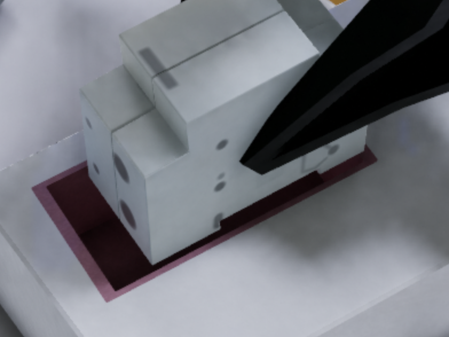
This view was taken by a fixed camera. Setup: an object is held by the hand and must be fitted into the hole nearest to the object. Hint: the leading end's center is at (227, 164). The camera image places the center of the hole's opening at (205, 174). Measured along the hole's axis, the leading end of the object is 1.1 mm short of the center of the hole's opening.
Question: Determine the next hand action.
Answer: Shift the object 5.5 mm left and 2.5 mm closer to the camera. Then guide it straight in.
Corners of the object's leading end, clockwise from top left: (81, 180), (298, 70), (371, 149), (151, 266)
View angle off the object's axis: 39°
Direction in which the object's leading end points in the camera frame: [-0.05, 0.63, 0.77]
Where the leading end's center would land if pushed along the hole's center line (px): (227, 167)
